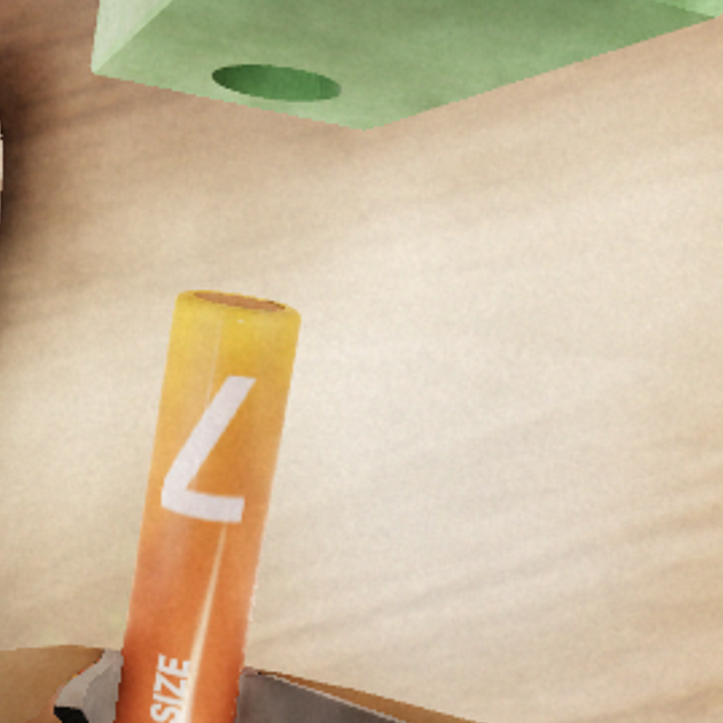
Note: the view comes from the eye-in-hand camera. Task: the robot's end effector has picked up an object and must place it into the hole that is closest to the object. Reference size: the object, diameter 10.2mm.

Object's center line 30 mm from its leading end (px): x=183, y=653

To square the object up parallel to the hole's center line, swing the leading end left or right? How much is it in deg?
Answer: Left, 1 degree

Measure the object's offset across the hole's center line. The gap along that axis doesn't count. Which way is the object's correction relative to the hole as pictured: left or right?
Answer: Right

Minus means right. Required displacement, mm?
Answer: -0.7 mm
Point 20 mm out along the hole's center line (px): x=244, y=323
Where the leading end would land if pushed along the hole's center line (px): x=269, y=73
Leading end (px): x=239, y=301

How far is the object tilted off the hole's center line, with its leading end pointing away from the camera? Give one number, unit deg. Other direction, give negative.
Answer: -10

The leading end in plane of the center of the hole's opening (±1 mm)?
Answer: No
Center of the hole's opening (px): x=276, y=84
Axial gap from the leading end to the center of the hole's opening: 1.84 cm
